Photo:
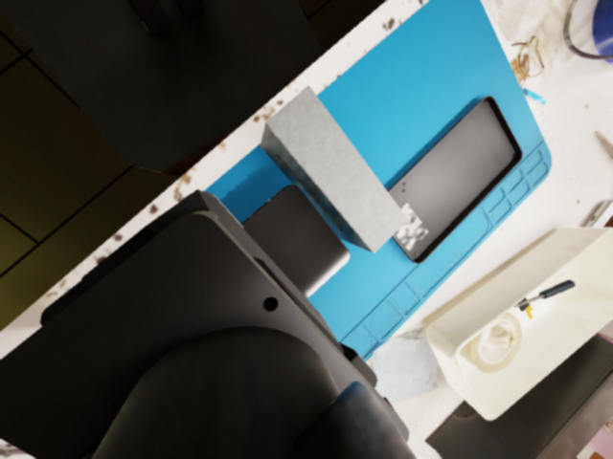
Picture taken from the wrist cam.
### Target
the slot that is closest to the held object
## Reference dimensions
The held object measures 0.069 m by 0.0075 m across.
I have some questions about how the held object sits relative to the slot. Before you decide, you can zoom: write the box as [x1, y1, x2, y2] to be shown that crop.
[200, 120, 400, 320]
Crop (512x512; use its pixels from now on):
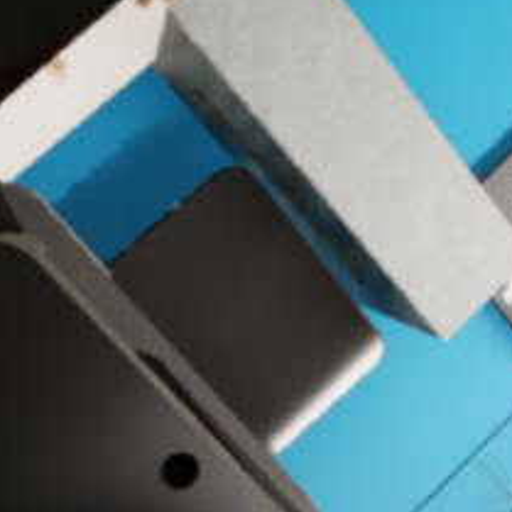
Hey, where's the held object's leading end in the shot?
(316, 256)
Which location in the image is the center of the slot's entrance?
(284, 192)
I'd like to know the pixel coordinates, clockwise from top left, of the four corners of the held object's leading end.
(240, 165), (246, 163), (388, 342), (377, 336)
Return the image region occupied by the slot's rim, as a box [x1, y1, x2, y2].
[194, 86, 369, 287]
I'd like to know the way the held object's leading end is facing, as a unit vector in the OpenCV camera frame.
[0.75, -0.65, 0.09]
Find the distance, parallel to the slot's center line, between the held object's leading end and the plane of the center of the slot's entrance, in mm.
5.1 mm
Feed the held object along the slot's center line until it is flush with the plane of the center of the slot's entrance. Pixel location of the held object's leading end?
(330, 243)
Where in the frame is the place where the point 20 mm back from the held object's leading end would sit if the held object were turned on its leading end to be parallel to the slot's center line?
(263, 306)
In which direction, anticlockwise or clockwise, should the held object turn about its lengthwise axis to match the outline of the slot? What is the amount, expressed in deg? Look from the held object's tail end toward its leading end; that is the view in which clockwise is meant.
0.3° anticlockwise
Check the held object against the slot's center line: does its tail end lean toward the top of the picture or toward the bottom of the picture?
up
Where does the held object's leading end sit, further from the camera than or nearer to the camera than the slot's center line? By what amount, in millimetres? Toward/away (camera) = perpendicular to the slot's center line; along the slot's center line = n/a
Unclear from this view: somewhere between 1.0 mm nearer and 12.0 mm further. I'd look again from closer, or from another side.
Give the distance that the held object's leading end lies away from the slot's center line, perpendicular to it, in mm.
18.6
